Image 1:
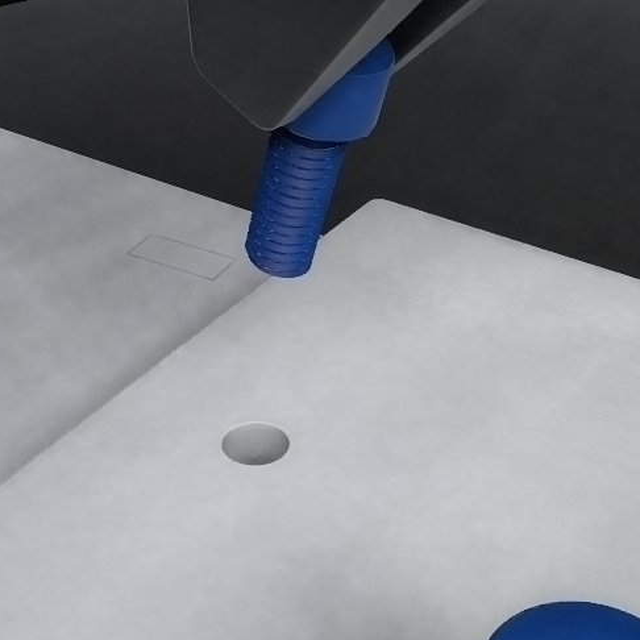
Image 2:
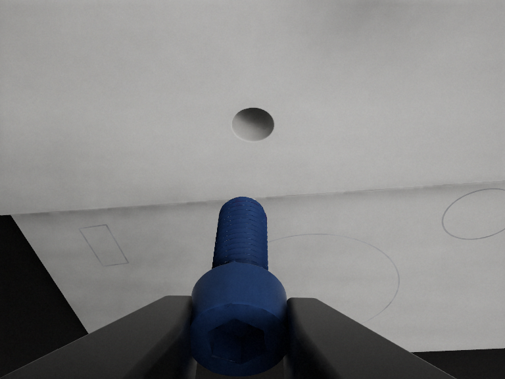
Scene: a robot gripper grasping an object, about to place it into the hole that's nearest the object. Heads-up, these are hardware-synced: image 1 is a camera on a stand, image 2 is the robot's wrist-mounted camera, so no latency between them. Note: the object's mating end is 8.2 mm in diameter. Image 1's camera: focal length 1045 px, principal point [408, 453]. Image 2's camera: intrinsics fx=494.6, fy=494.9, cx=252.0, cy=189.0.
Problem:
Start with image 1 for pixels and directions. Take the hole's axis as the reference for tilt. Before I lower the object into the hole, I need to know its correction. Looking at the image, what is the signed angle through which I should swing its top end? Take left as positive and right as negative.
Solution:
11°

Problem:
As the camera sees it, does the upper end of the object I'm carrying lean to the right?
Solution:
Yes

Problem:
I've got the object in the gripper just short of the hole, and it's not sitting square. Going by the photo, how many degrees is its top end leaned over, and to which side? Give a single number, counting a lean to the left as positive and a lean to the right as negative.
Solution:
-11°

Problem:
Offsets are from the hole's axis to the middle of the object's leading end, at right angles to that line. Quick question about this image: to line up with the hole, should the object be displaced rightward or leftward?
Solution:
It should be displaced leftward.

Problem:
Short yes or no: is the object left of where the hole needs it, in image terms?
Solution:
No

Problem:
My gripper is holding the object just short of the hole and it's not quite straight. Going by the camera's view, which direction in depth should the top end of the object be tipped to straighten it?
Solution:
Away from the camera

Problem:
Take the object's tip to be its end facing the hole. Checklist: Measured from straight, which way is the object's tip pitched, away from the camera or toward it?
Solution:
The tip is pitched 10° away from the camera.

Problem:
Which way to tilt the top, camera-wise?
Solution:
Away from the camera.
